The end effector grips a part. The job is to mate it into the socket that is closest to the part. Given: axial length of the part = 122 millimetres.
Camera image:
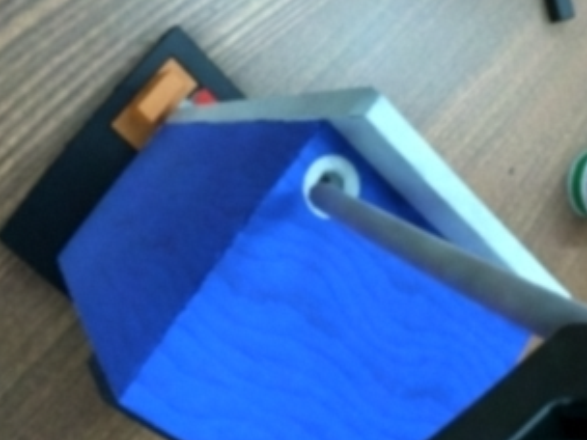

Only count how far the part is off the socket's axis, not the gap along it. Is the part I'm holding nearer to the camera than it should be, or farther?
It's nearer than it should be.
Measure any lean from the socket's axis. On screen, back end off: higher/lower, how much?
Lower, 8°
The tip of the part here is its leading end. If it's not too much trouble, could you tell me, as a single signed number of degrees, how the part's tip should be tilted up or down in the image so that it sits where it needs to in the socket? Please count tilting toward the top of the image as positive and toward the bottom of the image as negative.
-8°
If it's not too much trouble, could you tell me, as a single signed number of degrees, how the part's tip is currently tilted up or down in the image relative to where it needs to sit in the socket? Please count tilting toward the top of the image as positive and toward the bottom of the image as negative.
+8°
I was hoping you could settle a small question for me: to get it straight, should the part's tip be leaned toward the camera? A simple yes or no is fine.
Yes
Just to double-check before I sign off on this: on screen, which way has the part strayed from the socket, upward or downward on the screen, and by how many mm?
Downward, 2.0 mm
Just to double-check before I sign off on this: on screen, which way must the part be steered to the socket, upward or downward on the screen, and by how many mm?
Upward, 2.0 mm
